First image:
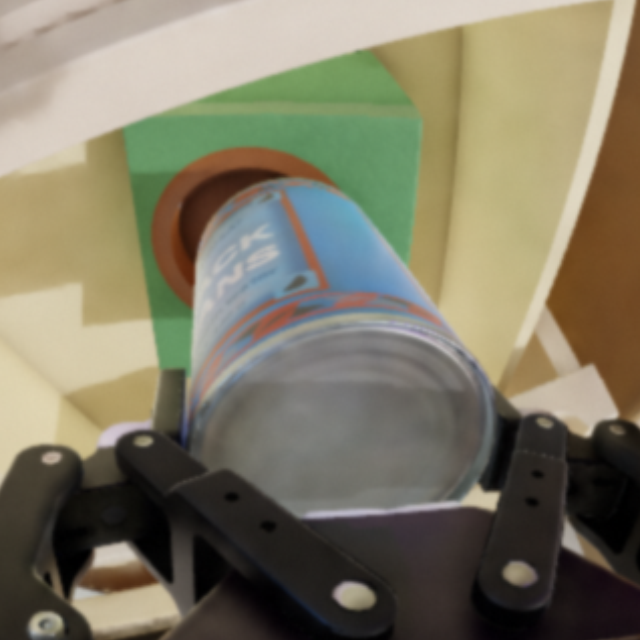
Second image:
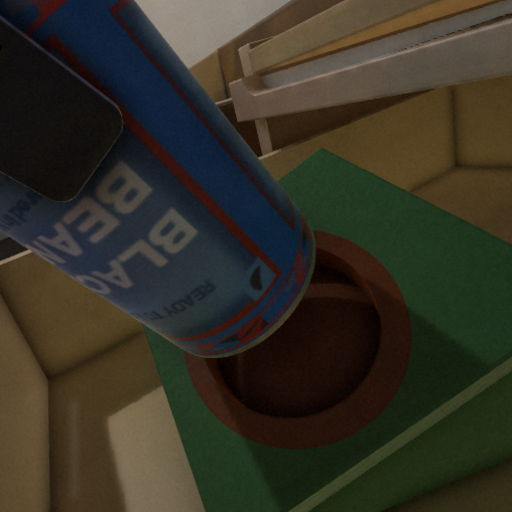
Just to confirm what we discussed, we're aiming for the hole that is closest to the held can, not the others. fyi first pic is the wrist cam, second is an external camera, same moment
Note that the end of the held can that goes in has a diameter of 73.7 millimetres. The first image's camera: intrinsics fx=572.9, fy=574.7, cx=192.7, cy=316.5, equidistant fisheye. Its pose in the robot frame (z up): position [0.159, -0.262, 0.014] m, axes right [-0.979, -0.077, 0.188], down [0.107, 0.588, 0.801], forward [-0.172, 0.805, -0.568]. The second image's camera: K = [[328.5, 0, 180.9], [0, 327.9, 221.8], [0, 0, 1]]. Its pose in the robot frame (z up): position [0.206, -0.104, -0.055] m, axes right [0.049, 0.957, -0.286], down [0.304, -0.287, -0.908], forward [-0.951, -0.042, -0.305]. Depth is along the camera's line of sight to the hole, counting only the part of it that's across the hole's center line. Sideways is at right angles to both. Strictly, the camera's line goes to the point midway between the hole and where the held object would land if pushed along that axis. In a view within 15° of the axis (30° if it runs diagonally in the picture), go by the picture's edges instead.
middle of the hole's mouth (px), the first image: (253,247)
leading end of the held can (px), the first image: (288,267)
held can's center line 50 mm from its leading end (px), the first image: (308,329)
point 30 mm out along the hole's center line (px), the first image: (245,284)
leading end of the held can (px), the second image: (231,271)
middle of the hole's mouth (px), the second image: (278,317)
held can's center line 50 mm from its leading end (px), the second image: (148,195)
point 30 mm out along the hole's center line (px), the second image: (253,283)
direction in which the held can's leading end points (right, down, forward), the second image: [0.65, 0.60, 0.46]
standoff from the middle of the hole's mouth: 22.5 mm
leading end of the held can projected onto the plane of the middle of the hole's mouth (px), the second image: (250,295)
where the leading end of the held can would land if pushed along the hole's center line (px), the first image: (291,240)
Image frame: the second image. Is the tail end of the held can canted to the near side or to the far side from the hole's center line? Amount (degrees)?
far side, 11°
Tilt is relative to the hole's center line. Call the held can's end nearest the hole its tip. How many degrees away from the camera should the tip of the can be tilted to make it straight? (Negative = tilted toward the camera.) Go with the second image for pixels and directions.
11°
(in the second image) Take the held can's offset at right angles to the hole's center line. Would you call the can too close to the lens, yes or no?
No
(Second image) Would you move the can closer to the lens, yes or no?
Yes
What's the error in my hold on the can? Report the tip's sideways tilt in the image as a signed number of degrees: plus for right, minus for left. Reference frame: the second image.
7°
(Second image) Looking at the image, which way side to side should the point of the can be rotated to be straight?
Left
